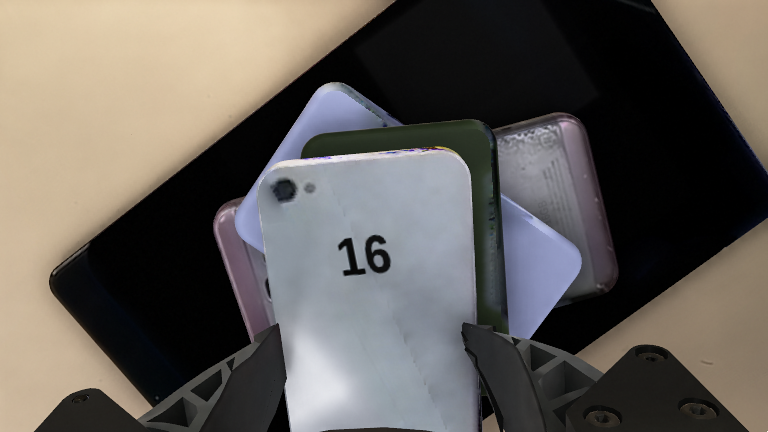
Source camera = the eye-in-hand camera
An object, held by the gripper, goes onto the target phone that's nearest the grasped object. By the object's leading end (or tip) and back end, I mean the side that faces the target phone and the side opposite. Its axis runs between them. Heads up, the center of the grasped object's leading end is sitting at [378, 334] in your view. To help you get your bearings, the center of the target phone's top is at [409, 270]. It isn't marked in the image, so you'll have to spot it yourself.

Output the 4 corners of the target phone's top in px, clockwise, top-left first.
[297, 136], [495, 118], [513, 394], [328, 412]

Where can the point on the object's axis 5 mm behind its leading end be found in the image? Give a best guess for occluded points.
[378, 341]

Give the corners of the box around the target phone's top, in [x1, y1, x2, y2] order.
[297, 118, 513, 412]

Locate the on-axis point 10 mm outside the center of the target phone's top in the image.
[411, 277]

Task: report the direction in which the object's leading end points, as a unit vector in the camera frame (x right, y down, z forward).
[-0.02, -0.27, 0.96]

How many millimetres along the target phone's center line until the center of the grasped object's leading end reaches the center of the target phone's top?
Can't tell exactly when looking along the axis: probably 16 to 38 mm. A look from the side would help.

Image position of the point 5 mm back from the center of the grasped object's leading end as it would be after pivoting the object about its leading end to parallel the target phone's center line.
[378, 339]

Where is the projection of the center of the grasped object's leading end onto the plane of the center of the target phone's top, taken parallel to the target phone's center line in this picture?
[377, 311]

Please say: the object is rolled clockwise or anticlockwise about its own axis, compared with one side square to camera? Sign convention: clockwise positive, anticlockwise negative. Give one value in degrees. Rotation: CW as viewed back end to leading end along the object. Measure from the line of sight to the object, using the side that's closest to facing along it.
-4

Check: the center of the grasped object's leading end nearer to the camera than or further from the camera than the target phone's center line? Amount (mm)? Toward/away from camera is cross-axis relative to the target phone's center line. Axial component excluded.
13 mm further

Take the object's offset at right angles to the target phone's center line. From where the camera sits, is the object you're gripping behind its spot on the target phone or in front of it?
Behind

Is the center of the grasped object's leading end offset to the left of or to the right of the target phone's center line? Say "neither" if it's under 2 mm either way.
Left

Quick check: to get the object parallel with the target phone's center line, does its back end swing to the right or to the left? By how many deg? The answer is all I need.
1 degree right

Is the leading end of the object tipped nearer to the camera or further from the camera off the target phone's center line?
Nearer

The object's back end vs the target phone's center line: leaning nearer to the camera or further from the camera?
Further
